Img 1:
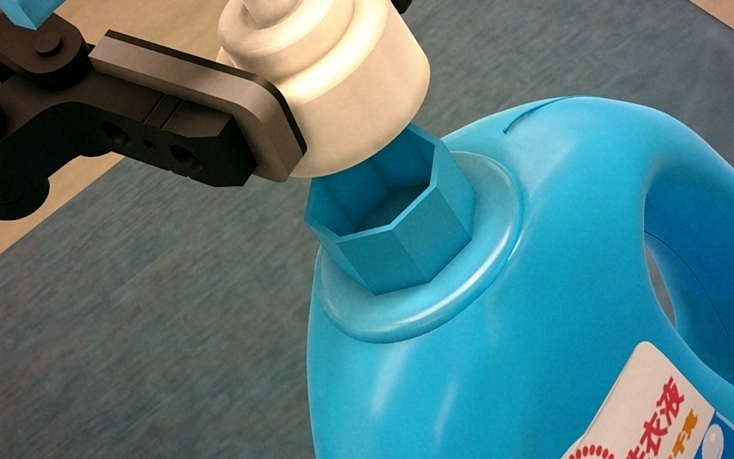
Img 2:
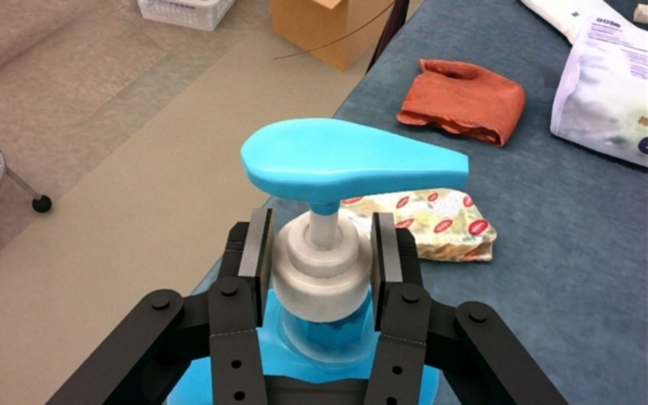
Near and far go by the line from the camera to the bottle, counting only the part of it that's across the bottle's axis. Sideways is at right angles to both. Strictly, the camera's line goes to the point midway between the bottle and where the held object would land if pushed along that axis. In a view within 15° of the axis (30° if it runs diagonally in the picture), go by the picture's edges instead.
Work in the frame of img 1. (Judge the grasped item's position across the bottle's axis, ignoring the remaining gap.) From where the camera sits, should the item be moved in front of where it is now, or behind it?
in front

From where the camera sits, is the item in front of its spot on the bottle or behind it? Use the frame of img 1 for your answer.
behind

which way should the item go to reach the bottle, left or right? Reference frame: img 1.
left

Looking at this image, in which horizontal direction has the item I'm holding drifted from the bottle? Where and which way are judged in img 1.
To the right.

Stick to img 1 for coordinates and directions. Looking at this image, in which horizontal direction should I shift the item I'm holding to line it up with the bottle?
To the left.
